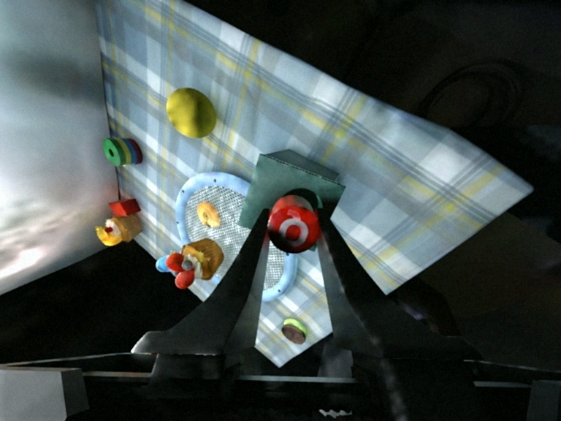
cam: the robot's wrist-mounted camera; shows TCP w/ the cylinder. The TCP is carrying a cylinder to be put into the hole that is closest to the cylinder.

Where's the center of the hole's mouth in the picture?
[300, 210]
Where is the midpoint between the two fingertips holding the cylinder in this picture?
[290, 212]
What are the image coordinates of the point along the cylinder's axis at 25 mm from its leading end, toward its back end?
[293, 228]
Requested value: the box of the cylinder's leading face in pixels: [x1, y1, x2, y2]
[271, 194, 312, 233]
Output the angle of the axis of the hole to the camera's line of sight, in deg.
17 deg
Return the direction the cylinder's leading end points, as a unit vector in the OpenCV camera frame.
[0.04, -0.29, 0.96]
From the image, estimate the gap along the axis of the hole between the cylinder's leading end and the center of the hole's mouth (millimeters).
1 mm
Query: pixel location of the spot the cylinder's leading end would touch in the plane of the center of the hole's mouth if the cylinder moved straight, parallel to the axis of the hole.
[292, 214]
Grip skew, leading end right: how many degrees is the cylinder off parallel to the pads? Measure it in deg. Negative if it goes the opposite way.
0
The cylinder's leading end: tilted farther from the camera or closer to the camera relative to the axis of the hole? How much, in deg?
0 deg
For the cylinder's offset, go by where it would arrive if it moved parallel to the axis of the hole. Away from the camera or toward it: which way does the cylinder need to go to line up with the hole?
toward
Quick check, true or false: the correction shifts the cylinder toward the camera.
True
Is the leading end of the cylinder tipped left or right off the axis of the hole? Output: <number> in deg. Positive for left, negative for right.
-1
